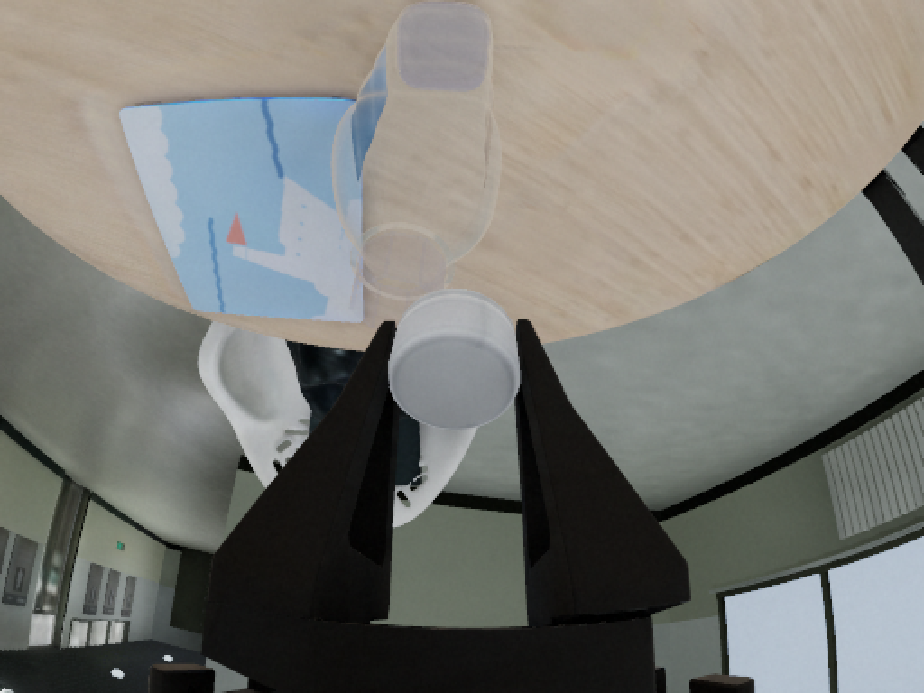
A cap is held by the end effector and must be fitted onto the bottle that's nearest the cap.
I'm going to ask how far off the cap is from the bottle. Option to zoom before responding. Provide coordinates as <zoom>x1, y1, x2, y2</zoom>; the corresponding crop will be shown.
<zoom>250, 150, 590, 490</zoom>
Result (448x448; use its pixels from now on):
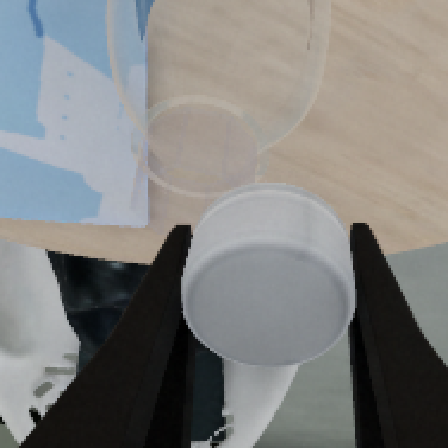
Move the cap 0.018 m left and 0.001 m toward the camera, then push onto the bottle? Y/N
No. Swing the cap's back end 20 deg away from the camera, pivoting on its leading end. Then make that move, and slide it straight on.
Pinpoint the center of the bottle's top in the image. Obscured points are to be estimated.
[189, 206]
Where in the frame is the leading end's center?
[271, 243]
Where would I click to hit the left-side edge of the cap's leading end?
[196, 235]
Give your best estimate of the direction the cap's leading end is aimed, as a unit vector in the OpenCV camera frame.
[0.02, -0.59, 0.81]
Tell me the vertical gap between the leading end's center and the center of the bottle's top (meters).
0.007
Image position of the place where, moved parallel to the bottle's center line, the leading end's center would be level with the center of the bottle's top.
[272, 216]
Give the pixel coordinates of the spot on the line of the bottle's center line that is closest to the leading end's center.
[185, 233]
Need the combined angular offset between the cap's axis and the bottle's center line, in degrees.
20
